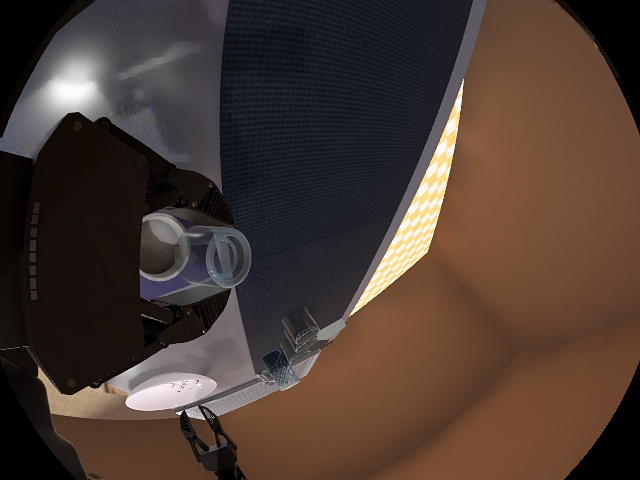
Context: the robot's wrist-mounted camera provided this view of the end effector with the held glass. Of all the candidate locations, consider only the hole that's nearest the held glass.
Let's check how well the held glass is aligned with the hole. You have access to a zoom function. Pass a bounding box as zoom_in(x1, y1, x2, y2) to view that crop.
zoom_in(100, 110, 300, 310)
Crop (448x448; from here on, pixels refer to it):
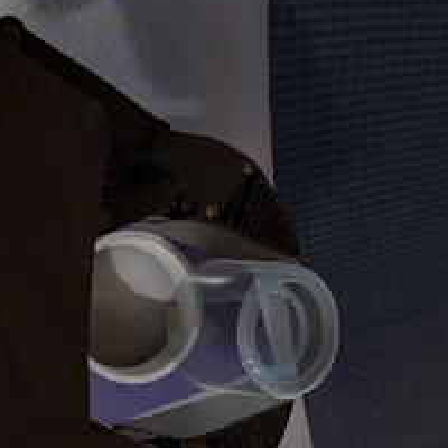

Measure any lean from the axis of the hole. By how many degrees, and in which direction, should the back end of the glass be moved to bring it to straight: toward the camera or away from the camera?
13.2°, toward the camera

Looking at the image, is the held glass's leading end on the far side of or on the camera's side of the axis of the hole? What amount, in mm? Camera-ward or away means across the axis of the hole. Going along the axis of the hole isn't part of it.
34 mm to the far side

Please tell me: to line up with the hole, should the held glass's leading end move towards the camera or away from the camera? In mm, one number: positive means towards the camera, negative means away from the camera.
34
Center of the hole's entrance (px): (134, 307)
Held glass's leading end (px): (222, 325)
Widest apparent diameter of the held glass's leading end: 132 px
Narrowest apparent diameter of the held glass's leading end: 105 px
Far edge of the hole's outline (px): (195, 314)
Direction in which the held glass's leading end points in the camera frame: [-0.89, -0.01, 0.45]
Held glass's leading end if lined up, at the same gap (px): (139, 307)
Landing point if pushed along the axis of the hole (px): (213, 324)
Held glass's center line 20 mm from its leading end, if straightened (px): (242, 327)
